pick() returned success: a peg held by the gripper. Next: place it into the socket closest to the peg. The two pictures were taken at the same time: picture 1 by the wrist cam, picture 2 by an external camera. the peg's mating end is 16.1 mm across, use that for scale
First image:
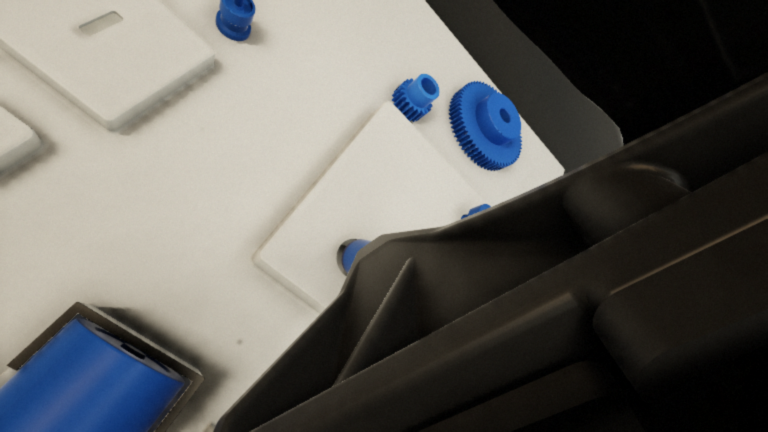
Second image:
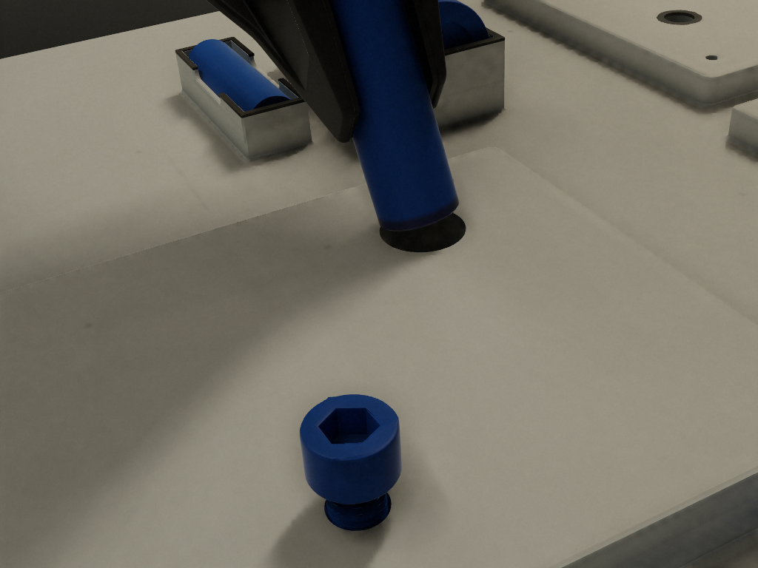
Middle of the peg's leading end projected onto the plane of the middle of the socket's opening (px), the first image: (355, 259)
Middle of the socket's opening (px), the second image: (422, 228)
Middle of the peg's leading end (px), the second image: (419, 214)
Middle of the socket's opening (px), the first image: (355, 258)
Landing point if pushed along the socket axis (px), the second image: (420, 228)
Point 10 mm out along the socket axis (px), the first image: (366, 254)
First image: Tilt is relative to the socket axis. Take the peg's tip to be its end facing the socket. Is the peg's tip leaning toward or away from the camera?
It's leaning away from the camera.
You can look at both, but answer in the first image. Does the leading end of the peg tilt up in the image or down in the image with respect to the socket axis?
Up
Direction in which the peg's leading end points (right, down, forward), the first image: [-0.47, -0.02, 0.88]
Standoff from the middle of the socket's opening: 3.2 mm
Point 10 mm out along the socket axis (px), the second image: (420, 183)
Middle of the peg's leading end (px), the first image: (359, 258)
